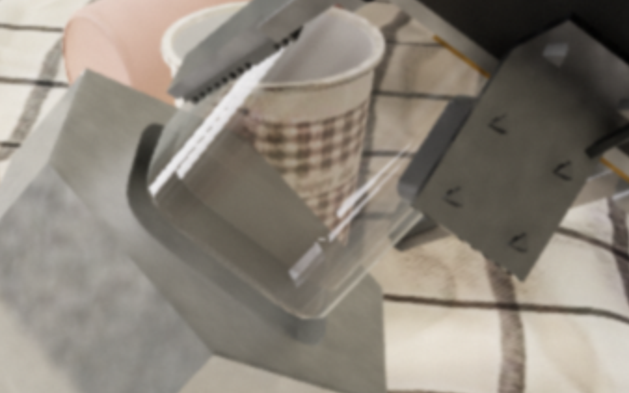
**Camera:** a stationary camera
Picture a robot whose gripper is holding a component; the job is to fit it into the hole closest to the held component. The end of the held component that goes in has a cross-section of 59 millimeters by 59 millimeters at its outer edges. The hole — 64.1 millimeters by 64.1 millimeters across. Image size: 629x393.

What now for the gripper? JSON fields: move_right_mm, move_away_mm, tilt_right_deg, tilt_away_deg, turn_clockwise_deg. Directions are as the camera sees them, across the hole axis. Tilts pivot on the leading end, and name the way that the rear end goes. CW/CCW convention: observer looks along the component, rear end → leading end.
{"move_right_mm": 0.0, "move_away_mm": -0.8, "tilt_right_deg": 1, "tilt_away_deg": -1, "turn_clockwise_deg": -3}
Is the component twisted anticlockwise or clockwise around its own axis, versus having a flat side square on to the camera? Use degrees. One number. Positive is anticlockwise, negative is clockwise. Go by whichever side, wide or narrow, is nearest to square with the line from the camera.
+12
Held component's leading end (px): x=238, y=222
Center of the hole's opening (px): x=232, y=229
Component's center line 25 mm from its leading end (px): x=298, y=154
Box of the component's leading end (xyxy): [135, 119, 327, 337]
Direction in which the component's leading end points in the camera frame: [-0.63, 0.72, 0.29]
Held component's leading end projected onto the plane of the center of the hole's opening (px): x=233, y=229
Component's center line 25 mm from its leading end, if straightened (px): x=299, y=155
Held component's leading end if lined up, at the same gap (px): x=237, y=223
